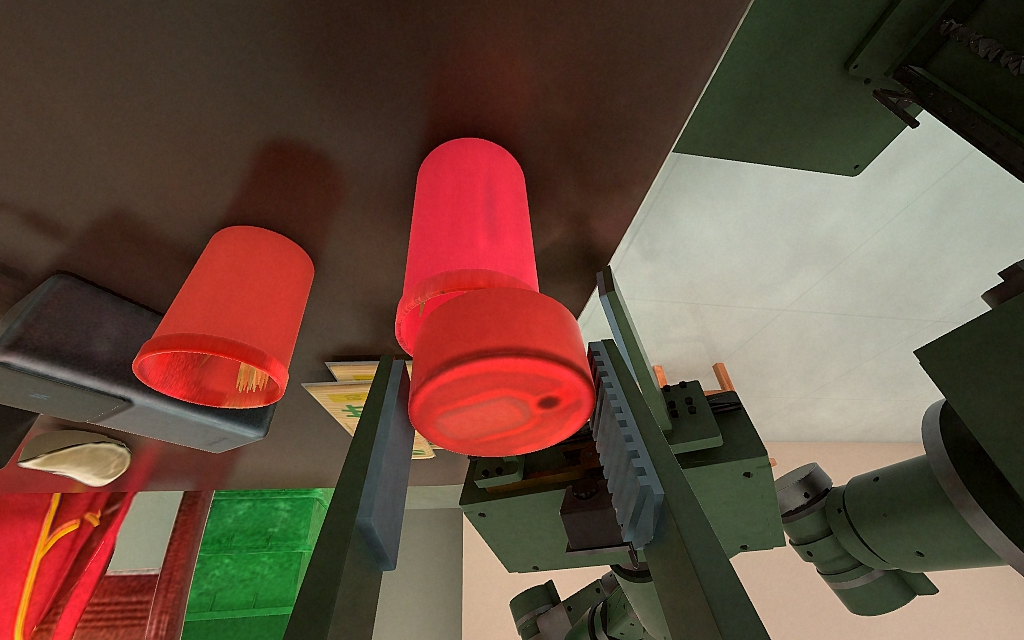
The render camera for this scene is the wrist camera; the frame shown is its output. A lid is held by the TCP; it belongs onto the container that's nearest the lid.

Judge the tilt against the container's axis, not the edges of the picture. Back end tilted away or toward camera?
toward

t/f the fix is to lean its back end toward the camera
false

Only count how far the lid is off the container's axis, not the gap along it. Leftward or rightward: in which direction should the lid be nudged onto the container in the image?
Leftward
